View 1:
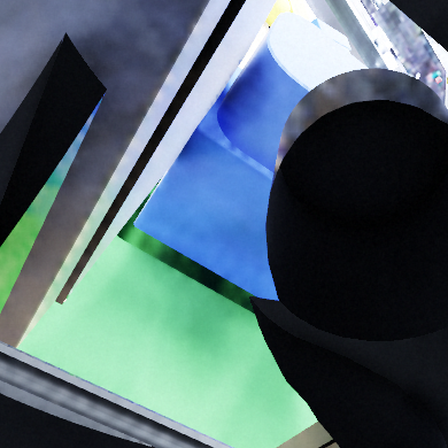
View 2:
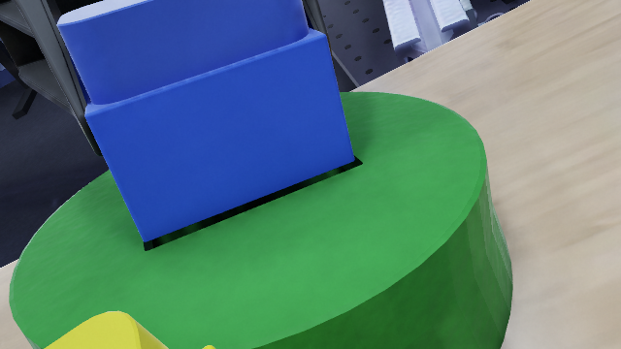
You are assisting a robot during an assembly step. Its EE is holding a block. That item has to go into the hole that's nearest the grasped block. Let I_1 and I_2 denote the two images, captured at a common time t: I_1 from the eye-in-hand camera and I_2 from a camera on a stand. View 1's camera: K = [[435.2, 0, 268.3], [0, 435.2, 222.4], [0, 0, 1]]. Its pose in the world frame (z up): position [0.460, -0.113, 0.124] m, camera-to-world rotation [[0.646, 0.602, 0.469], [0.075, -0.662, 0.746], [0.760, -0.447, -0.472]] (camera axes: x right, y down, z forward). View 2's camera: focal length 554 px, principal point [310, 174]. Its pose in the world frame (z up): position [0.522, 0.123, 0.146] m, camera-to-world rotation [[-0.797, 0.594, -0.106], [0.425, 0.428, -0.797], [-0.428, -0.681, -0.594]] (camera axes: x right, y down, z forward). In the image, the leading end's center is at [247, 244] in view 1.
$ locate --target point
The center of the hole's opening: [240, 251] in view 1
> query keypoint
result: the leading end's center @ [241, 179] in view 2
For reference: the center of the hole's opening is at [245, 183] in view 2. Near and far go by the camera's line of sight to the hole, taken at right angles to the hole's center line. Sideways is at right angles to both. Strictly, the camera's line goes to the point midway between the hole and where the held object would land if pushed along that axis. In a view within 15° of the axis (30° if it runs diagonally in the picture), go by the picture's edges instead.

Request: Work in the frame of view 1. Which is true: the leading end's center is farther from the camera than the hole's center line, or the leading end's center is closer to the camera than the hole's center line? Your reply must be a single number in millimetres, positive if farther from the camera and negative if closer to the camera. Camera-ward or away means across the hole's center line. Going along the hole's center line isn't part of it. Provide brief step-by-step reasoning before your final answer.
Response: View 1: leading end at [247, 244], hole at [240, 251]
View 2: leading end at [241, 179], hole at [245, 183]
Let g be the gap along the axis, d the offset away from view 1's camera, and s the offset downward in view 1
s ≈ 0.0 mm
In view 1 it looks 3.1 mm out along the axis: 0.68 g + 0.73 d = 3.1
In view 2 it looks 1.6 mm out along the axis: 0.9 g - 0.41 d + 0.12 s = 1.6
Solving: g = 2.6 mm, d = 1.8 mm
Answer: 1.8
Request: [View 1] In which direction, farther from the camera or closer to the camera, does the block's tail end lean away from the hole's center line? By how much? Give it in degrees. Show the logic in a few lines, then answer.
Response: If it were straight, the block would be seen about 44° from end-on
It's seen about 45° from end-on
Its tail end leans 45 - 44 = 1° farther from the camera, so its leading end points closer to the camera
Answer: Farther, 1°
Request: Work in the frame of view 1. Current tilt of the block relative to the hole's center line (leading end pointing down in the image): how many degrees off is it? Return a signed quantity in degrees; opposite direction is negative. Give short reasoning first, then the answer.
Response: Leading end at [247, 244]
10 mm back along its center line: [265, 227]
If it were straight, that would be at [265, 227]
The difference has a component of 0.5 px up in the image
At about 3.47 px/mm, that's 0.5 / 3.47 = 0.1 mm
Its tail end leans asin(0.1 / 10) = 1° that way, so its leading end points down in the image
Answer: 1
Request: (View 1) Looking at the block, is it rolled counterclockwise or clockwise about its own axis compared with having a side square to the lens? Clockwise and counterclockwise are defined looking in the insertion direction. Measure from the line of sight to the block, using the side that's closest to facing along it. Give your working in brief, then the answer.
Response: Across its leading end, its midline runs from [155, 188] to [328, 293]
Square to the camera, that would run from [175, 169] to [320, 319]
So it's rolled about 20° counterclockwise
Answer: Counterclockwise
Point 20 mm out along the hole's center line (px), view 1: [276, 217]
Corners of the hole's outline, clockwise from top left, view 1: [165, 157], [330, 262], [318, 349], [115, 235]
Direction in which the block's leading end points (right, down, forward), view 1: [-0.55, 0.53, 0.65]
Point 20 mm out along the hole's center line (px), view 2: [224, 125]
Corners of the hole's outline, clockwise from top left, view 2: [137, 201], [323, 129], [364, 163], [144, 252]
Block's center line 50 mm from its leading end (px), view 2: [185, 16]
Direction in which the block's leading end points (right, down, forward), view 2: [0.24, 0.85, 0.46]
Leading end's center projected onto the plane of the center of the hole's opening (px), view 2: [244, 186]
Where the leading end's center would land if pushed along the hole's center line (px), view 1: [243, 248]
